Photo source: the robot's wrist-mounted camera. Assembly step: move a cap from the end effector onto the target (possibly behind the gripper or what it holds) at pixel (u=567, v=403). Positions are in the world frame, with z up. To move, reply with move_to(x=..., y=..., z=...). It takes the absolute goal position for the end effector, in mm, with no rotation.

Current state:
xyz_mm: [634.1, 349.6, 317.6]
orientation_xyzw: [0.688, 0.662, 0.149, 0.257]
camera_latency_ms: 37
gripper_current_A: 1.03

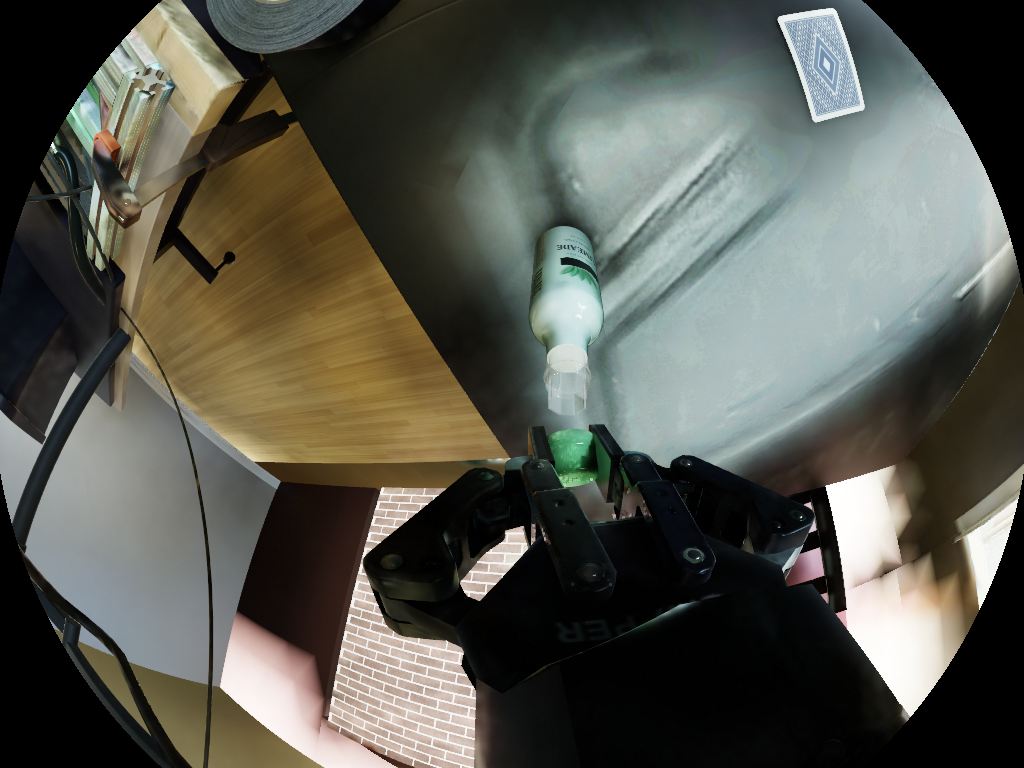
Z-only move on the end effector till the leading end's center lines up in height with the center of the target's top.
move_to(x=634.1, y=349.6, z=296.1)
